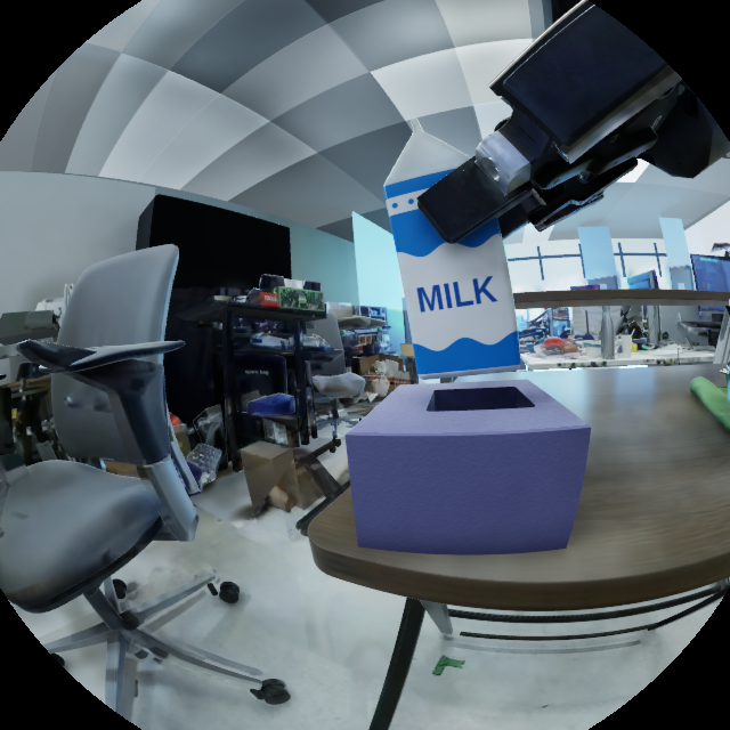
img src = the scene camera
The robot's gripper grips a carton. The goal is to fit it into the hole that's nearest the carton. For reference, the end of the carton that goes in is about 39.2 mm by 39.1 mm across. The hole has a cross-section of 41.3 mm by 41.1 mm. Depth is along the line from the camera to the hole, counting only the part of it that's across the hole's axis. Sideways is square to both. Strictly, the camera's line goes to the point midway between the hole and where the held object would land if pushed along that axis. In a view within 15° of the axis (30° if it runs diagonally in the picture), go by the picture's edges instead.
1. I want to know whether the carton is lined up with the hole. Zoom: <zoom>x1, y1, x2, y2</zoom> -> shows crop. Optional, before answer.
<zoom>310, 70, 730, 490</zoom>
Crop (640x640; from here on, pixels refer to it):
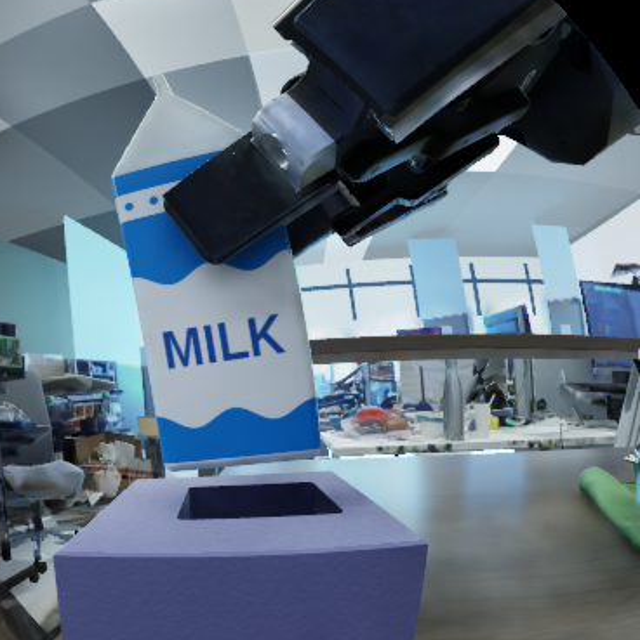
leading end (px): (247, 455)
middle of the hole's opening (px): (255, 498)
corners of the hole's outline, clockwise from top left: (189, 487), (312, 481), (345, 513), (175, 520)
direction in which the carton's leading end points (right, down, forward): [0.17, 0.98, 0.12]
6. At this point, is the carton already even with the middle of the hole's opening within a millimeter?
no
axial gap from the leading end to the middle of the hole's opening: 12.2 mm
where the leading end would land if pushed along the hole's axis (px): (248, 498)
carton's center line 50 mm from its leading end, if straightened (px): (231, 275)
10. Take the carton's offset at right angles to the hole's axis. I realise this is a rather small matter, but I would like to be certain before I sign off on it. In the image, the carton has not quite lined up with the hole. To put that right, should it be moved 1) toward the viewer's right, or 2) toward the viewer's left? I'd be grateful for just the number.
1
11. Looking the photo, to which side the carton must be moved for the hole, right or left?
Right
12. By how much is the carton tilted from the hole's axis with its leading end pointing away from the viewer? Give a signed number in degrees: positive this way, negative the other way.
3
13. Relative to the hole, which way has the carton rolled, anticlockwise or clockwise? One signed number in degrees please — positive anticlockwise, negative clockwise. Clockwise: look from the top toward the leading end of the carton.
-8
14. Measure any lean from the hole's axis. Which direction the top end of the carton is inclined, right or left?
It is inclined to the left.
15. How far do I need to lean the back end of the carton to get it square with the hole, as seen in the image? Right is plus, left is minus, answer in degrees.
4°
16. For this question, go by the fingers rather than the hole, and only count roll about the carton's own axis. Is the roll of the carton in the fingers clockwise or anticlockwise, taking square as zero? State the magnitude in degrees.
anticlockwise, 3°
